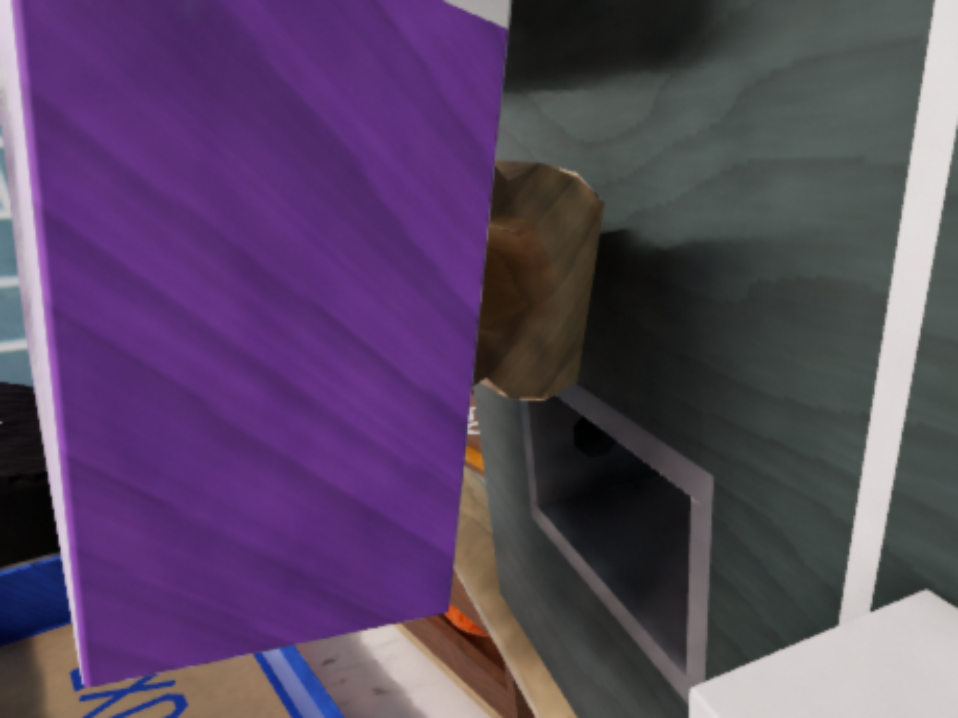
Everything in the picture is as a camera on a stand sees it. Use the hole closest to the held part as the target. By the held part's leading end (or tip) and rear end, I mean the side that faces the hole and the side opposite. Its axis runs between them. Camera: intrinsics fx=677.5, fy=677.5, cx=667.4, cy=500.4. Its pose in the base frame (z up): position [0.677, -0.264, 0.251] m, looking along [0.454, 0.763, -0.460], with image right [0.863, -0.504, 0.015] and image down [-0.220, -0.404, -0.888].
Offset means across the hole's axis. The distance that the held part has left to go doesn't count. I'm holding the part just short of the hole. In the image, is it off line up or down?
up
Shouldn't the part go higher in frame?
No
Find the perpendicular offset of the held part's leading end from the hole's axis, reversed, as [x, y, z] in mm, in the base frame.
[0.4, -6.6, -27.1]
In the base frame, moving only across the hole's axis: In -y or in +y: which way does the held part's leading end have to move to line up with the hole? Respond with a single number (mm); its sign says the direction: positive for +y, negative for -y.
-6.6
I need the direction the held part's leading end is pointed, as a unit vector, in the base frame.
[0.96, 0.19, -0.22]
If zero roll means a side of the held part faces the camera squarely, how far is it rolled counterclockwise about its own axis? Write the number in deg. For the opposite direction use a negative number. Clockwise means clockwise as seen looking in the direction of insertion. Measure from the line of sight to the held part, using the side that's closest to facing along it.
-3
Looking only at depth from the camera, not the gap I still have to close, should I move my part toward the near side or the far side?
Toward the far side.
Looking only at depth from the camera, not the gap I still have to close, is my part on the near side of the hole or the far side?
It's on the near side.
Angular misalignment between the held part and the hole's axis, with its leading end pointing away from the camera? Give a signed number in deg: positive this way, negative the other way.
15
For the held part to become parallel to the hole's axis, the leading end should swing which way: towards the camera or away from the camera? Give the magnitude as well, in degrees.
towards, 15°
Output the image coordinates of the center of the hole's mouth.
(594, 502)
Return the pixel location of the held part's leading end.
(488, 265)
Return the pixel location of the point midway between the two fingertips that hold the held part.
(195, 224)
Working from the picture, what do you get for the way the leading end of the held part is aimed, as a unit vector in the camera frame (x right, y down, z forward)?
[0.73, -0.09, 0.68]
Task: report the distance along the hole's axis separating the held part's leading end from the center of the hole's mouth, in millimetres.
7.7 mm
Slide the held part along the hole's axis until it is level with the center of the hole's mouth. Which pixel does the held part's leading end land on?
(557, 260)
